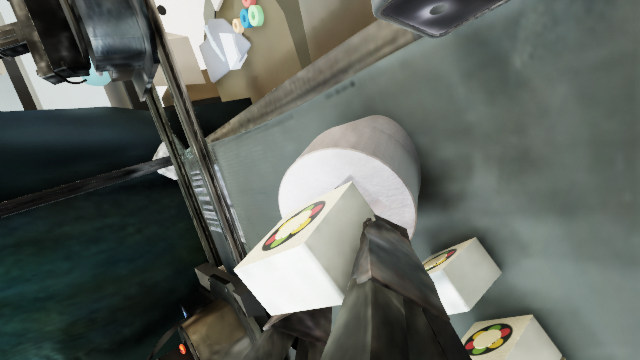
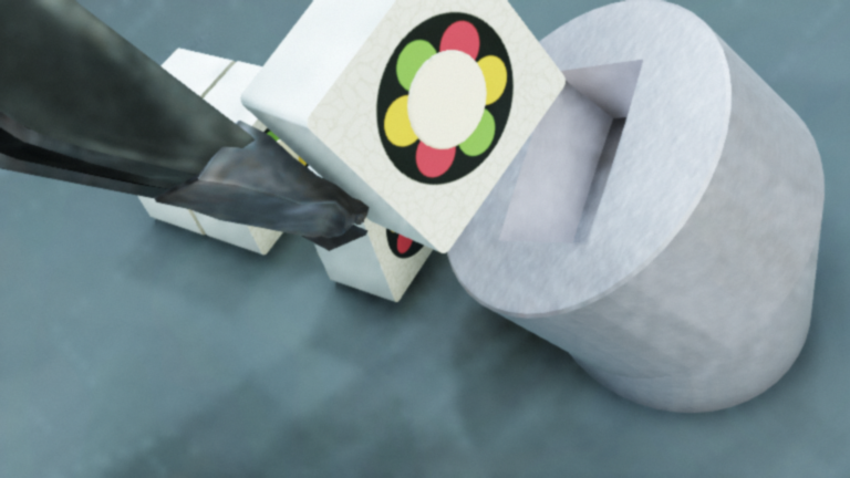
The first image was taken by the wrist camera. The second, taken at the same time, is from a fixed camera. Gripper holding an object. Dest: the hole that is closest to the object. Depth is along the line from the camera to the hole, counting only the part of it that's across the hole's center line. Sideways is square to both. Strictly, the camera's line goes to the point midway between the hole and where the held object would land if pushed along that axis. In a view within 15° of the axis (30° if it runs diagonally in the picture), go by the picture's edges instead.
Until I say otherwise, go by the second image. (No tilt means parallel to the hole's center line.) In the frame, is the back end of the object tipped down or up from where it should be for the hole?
up

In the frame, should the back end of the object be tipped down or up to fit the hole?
down

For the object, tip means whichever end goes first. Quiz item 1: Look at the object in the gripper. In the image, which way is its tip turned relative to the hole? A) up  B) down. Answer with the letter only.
B

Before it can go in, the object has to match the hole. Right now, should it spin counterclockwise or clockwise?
counterclockwise

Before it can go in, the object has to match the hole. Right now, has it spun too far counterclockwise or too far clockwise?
clockwise

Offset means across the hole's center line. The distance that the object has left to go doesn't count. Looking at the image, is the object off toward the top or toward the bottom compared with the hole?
It's off toward the bottom of the image.

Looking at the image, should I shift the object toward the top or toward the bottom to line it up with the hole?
Shift it toward the top of the image.

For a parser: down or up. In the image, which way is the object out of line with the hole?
down

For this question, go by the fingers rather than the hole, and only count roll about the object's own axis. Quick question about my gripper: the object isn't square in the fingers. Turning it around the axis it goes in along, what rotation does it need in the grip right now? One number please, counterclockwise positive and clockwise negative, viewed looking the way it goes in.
11°

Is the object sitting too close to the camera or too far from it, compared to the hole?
Too close

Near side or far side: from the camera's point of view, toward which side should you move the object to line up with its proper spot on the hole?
Far side

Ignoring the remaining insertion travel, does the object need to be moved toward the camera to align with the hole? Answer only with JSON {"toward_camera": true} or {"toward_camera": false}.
{"toward_camera": false}

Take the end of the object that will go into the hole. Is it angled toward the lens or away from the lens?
Away from the lens

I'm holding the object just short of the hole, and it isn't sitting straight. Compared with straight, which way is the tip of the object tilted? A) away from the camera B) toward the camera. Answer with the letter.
A
